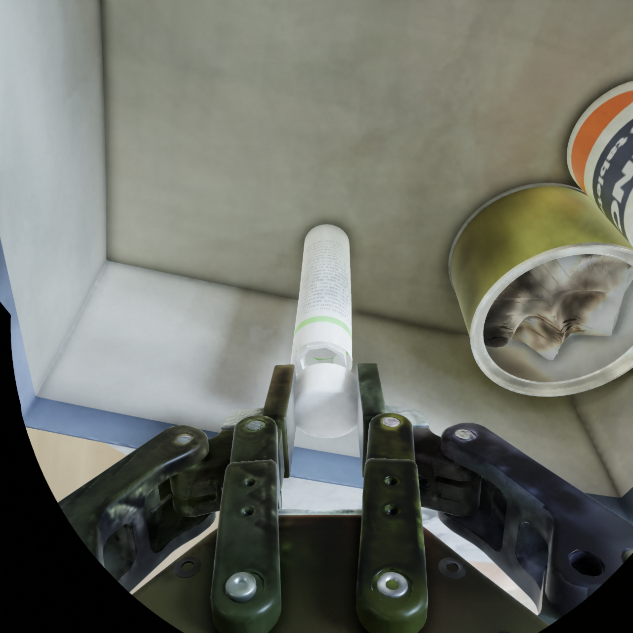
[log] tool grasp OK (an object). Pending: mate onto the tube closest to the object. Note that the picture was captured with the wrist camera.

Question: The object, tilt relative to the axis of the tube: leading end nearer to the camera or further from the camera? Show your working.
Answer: If it were straight, the object would be seen about 44° from end-on
It's seen about 39° from end-on
Its tail end leans 44 - 39 = 5° nearer to the camera, so its leading end points further from the camera
Final answer: further
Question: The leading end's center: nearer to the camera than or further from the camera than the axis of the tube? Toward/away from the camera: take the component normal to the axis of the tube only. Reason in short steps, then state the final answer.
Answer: Leading end at [326, 389], tube at [321, 364]
Gap along the axis ≈ 15.3 mm
Pushed straight on, it lands at [327, 360]
Its miss has a component of 3.4 px nearer to the camera
Scale that way ≈ 1.95 px/mm
Offset = 3.4 / 1.95 = 1.7 mm
Final answer: nearer
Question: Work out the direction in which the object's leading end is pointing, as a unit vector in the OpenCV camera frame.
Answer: [0.04, -0.53, 0.85]
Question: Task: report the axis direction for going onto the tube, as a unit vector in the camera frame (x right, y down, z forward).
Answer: [0.03, -0.60, 0.80]
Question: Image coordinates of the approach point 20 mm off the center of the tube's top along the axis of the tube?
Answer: [320, 401]
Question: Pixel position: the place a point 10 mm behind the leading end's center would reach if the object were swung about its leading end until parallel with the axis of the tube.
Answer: [326, 409]
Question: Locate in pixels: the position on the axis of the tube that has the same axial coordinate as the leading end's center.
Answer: [320, 392]
